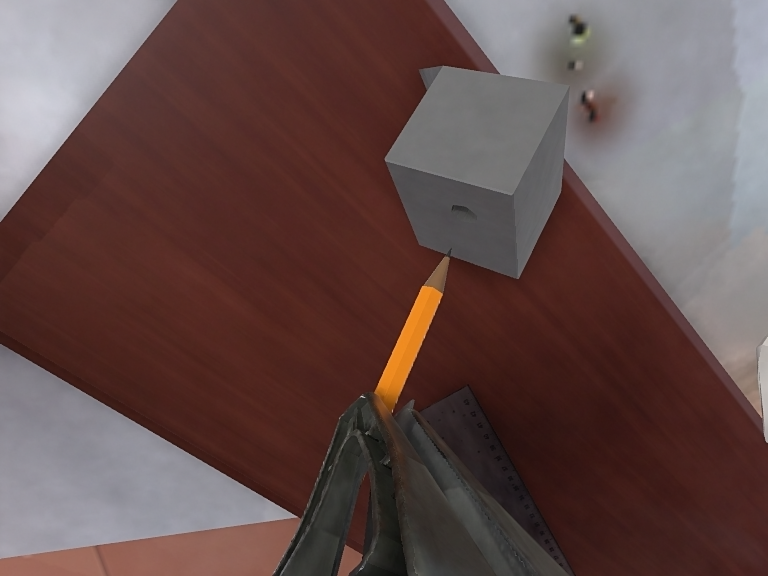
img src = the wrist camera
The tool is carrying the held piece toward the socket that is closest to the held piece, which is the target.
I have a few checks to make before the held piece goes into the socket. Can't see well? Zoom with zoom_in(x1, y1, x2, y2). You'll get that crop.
zoom_in(310, 180, 500, 370)
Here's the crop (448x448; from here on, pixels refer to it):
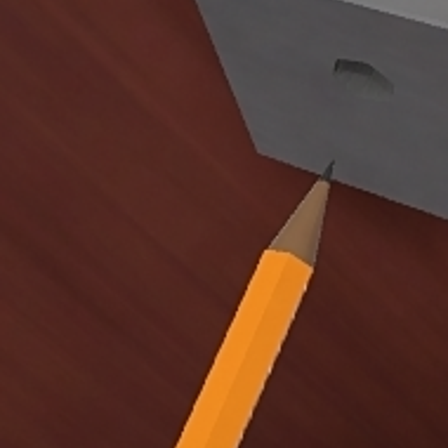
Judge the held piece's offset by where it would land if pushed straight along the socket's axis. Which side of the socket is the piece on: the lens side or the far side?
the far side
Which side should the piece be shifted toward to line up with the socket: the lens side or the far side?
the lens side
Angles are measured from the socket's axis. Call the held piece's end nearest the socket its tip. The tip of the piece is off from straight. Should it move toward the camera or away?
toward
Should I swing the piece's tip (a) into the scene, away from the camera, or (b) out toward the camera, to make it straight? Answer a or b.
b
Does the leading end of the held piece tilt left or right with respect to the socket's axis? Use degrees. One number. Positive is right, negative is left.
-4.3
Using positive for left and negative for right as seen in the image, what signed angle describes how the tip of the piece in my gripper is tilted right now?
4.3°
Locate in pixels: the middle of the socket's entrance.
(363, 80)
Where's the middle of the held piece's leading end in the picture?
(333, 160)
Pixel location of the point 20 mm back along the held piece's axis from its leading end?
(279, 283)
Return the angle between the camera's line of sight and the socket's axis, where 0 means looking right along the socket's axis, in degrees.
62.3
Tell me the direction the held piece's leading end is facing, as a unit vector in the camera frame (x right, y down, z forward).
[0.41, -0.85, 0.34]
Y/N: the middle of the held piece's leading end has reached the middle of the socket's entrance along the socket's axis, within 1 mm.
No
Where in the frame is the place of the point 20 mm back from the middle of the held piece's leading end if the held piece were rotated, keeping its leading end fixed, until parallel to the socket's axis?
(267, 281)
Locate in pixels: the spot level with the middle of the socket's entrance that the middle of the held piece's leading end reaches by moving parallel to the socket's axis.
(370, 92)
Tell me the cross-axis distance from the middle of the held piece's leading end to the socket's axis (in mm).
3
